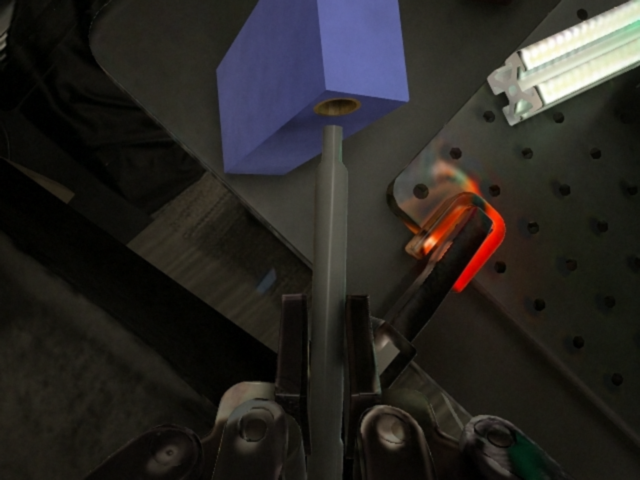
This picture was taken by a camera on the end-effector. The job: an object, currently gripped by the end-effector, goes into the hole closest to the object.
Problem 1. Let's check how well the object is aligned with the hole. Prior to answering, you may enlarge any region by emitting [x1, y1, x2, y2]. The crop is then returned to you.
[240, 50, 430, 240]
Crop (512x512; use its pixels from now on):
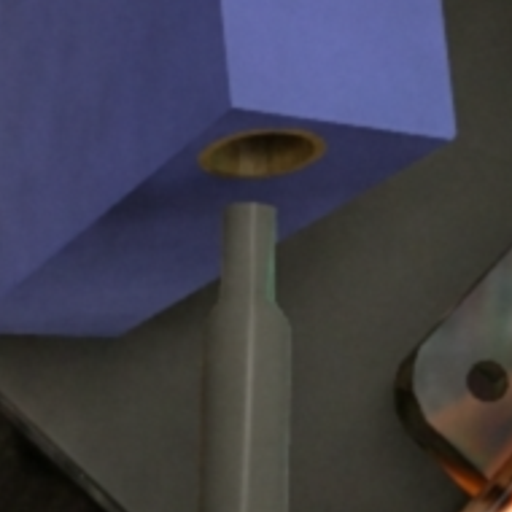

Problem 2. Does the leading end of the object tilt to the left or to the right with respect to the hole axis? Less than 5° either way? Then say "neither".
right

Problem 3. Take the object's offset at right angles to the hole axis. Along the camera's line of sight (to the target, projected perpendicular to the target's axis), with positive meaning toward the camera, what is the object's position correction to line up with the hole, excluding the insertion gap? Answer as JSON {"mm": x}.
{"mm": 4}

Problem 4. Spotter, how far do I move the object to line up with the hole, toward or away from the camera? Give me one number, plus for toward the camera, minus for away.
+4 mm

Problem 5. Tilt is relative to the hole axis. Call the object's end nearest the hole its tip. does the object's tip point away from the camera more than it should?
no

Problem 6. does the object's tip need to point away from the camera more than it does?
yes

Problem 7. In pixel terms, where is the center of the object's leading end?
(249, 209)

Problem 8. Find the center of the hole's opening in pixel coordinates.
(261, 154)

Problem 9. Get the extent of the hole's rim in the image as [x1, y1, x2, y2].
[209, 133, 315, 174]

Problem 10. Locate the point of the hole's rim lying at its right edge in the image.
(315, 148)

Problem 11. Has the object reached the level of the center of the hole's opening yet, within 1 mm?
no

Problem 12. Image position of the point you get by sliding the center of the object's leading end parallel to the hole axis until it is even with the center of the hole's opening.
(245, 169)
